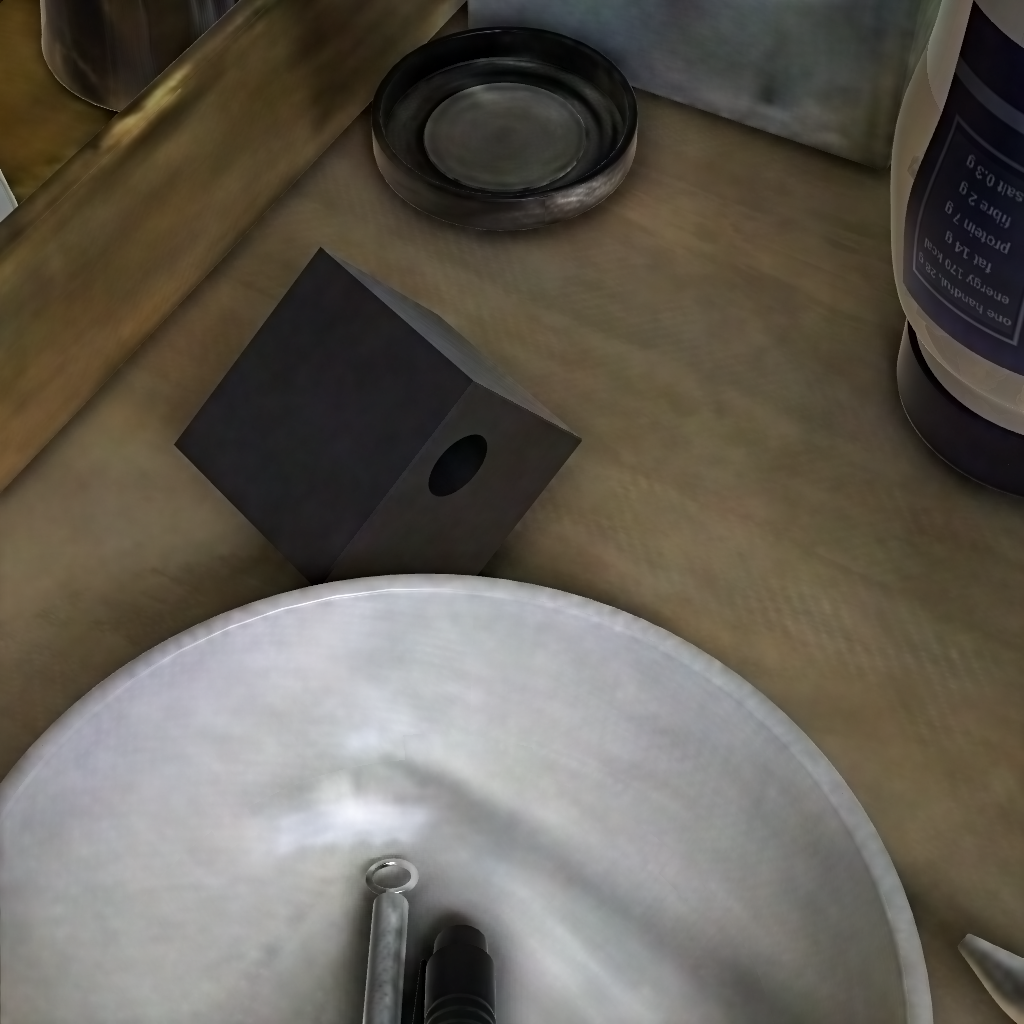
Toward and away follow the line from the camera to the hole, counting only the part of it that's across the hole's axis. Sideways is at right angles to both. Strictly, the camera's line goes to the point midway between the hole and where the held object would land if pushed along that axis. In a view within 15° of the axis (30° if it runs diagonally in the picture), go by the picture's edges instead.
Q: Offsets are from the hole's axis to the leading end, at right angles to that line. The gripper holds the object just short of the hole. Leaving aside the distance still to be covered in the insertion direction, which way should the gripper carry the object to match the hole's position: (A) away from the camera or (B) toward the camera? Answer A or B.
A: B
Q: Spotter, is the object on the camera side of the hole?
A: No
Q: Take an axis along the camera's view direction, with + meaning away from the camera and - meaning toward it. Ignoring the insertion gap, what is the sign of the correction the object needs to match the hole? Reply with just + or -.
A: -
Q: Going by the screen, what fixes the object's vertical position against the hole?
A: Bring it higher
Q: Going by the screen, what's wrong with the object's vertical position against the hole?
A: It's low
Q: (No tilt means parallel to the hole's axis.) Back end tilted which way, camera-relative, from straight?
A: Away from the camera.
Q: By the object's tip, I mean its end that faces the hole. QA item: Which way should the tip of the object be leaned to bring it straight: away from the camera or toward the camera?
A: The tip should be leaned 11° away from the camera.
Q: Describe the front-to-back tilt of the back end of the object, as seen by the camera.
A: Leaning away from the camera
